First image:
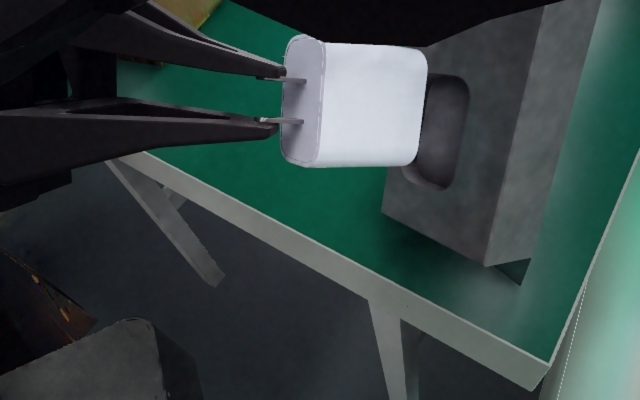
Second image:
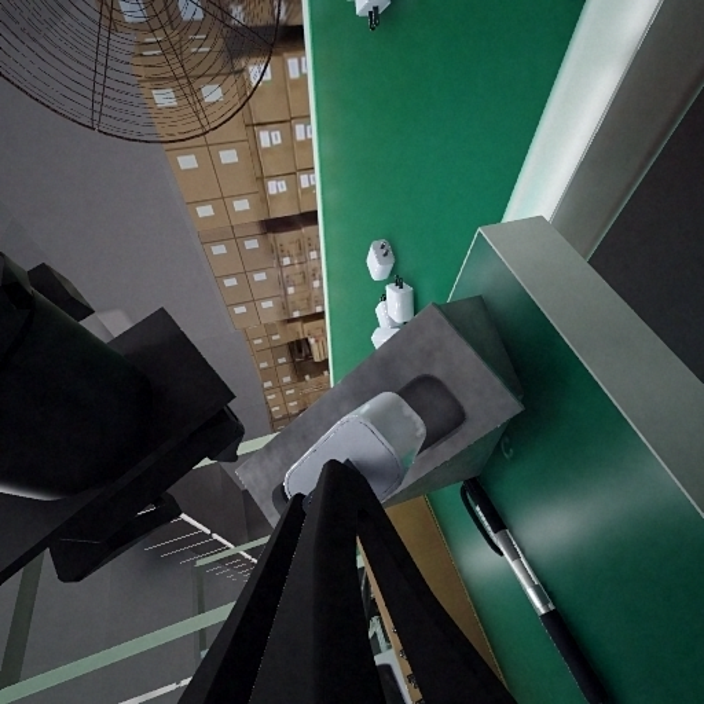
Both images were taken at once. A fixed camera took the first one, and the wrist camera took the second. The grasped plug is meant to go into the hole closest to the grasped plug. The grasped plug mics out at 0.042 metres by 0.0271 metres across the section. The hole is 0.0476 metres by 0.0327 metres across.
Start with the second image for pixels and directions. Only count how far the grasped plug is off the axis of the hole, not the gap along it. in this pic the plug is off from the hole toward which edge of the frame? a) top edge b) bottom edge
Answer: b

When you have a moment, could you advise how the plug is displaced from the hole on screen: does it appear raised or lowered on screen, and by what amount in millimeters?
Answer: Lowered, 2 mm

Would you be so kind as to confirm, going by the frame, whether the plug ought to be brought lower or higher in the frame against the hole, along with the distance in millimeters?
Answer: Higher, 2 mm

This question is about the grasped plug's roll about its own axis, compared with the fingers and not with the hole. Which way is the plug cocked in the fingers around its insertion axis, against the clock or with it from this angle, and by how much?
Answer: Against the clock, 6°

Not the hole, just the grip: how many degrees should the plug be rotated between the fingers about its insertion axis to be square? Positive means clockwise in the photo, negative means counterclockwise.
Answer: 6°

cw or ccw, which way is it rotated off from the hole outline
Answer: ccw

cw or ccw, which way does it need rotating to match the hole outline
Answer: cw

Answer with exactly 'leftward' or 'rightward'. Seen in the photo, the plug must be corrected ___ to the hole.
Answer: rightward

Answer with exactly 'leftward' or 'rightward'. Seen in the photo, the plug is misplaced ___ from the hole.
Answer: leftward

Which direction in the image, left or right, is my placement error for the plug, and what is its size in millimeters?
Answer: Left, 11 mm
